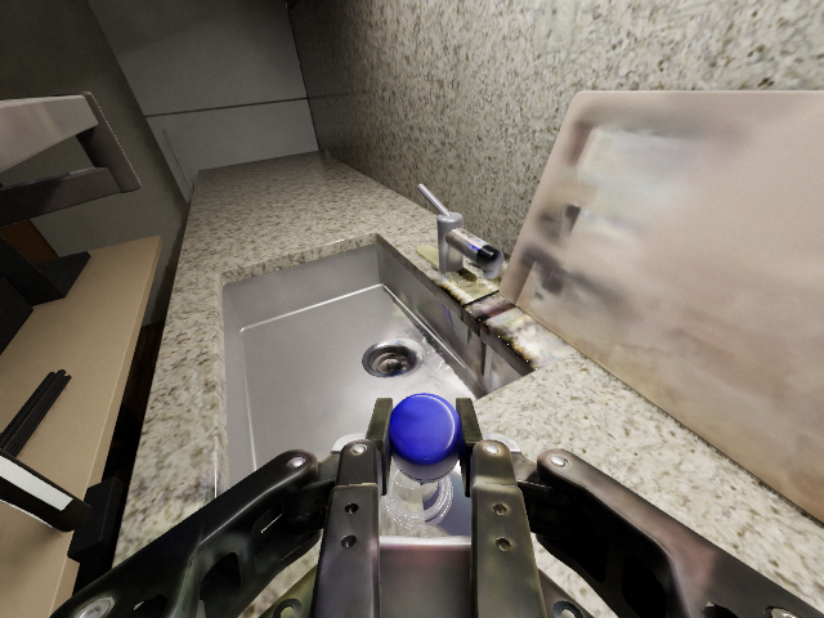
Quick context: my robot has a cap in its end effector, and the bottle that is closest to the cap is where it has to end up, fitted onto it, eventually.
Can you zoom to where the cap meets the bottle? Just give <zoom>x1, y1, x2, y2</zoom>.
<zoom>360, 360, 510, 510</zoom>
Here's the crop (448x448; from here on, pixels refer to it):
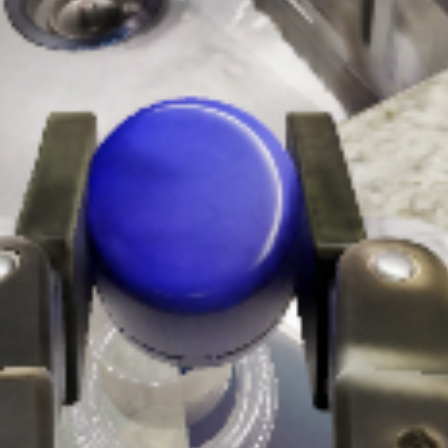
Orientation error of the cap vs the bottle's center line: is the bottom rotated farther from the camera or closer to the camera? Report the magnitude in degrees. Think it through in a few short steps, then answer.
If it were straight, the cap would be seen about 31° from end-on
It's seen about 21° from end-on
Its top leans 31 - 21 = 10° closer to the camera, so its bottom points farther from the camera
=> Farther, 10°
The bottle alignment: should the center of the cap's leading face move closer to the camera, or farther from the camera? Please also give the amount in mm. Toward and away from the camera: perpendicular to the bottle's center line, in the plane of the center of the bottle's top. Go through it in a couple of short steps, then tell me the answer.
Bottom at [195, 258], bottle at [158, 306]
Gap along the axis ≈ 8.7 mm
Pushed straight on, it lands at [198, 289]
Its miss has a component of 11.8 px farther from the camera
Scale that way ≈ 6.24 px/mm
Offset = 11.8 / 6.24 = 1.9 mm
=> Closer, 1.9 mm
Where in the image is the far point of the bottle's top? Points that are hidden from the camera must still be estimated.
[150, 232]
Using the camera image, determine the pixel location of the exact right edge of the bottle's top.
[240, 295]
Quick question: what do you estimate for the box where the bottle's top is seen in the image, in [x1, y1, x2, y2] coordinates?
[76, 231, 241, 392]
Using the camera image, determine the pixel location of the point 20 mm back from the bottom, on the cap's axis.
[190, 199]
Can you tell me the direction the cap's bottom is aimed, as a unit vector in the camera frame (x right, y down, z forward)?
[0.07, 0.70, 0.71]
